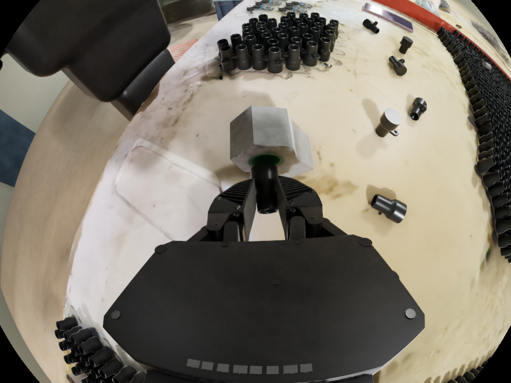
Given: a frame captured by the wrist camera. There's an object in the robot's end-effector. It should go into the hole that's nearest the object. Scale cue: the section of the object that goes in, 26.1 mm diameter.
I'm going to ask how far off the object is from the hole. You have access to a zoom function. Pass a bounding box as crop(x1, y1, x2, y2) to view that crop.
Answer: crop(230, 130, 330, 230)
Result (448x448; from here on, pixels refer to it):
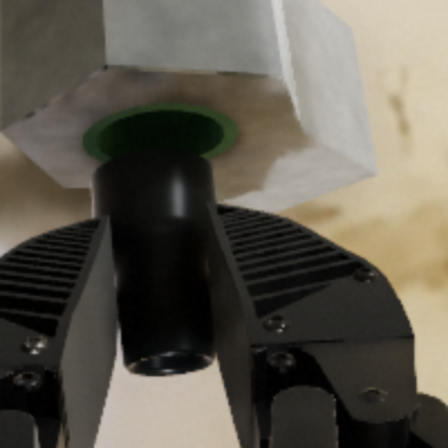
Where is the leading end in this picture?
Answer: (152, 177)
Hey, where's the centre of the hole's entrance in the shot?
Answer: (160, 139)
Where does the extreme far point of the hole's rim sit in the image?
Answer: (161, 164)
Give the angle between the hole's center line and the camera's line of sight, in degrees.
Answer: 65.5
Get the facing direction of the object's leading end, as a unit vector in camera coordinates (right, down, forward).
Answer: [-0.07, -0.94, 0.34]
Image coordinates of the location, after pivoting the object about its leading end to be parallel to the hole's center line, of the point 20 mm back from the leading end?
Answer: (158, 267)
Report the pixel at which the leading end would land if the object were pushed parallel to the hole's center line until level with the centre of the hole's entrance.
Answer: (150, 151)
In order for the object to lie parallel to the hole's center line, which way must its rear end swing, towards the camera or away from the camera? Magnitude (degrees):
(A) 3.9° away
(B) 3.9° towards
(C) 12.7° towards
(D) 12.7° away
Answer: A
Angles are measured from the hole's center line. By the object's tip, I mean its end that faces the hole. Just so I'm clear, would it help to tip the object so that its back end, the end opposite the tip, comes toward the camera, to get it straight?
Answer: No
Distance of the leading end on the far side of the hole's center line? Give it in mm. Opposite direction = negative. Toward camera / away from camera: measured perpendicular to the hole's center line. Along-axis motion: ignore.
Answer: +5.9
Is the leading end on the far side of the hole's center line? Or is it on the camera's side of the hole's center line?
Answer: far side
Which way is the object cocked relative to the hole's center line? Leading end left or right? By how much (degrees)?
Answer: 1.4° left
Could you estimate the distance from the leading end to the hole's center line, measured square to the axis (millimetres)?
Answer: 6.3
